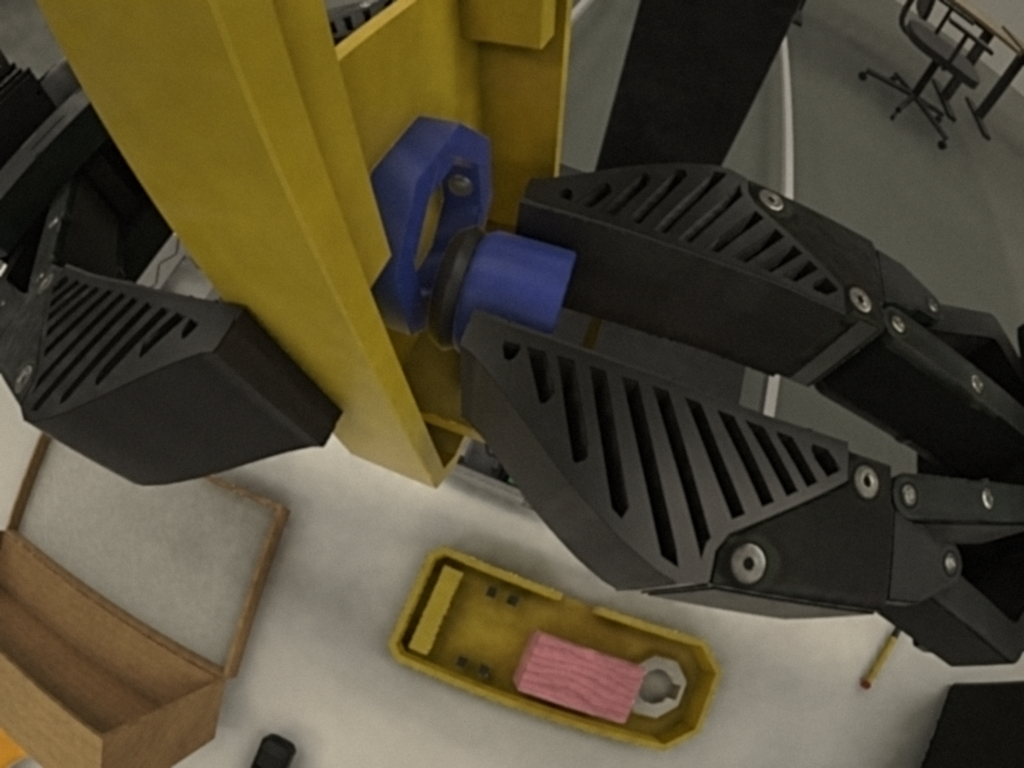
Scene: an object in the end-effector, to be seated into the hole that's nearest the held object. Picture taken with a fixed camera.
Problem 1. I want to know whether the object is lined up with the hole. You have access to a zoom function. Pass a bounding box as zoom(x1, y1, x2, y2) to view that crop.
zoom(300, 40, 740, 480)
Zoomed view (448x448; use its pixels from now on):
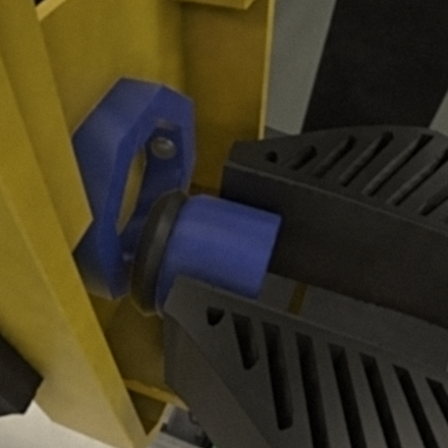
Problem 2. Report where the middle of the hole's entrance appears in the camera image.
(154, 195)
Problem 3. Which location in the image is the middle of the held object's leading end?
(149, 248)
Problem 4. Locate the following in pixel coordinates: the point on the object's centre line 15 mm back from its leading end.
(236, 273)
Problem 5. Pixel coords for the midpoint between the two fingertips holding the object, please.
(202, 265)
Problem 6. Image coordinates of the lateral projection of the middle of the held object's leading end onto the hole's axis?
(167, 198)
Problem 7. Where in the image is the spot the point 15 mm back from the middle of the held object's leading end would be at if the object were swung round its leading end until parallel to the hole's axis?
(234, 273)
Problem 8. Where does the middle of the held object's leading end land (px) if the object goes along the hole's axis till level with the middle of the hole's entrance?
(136, 244)
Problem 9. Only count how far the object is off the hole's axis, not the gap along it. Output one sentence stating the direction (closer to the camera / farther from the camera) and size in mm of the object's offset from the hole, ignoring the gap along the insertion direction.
The object is 2 mm closer to the camera.
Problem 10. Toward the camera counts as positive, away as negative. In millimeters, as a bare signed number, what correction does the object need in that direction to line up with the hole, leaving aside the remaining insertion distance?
-2
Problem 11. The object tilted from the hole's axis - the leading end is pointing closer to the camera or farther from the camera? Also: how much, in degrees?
Closer, 7 degrees
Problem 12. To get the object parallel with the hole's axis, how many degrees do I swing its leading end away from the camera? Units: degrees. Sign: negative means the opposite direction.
+7
